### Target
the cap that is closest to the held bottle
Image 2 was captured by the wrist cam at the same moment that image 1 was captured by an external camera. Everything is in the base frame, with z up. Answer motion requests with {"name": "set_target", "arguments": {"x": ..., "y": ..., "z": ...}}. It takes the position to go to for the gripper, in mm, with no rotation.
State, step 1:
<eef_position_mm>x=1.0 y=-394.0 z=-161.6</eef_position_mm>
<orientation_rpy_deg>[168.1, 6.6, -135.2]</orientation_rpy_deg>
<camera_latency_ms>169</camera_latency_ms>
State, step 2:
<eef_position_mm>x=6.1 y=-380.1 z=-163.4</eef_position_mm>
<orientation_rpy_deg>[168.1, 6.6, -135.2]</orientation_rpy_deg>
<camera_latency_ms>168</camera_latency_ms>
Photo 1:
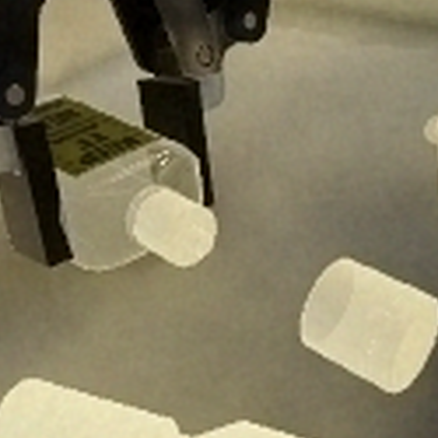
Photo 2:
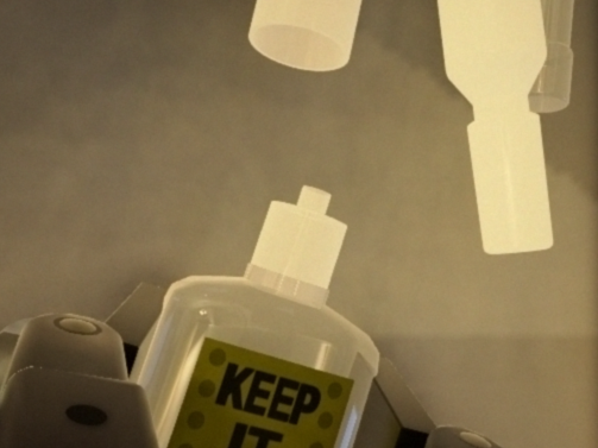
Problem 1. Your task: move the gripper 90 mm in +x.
{"name": "set_target", "arguments": {"x": 96.1, "y": -380.1, "z": -163.4}}
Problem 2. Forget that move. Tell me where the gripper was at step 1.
x=1.0 y=-394.0 z=-161.6
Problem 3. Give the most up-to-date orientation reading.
[168.1, 6.6, -135.2]
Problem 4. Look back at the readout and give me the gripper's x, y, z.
x=6.1 y=-380.1 z=-163.4
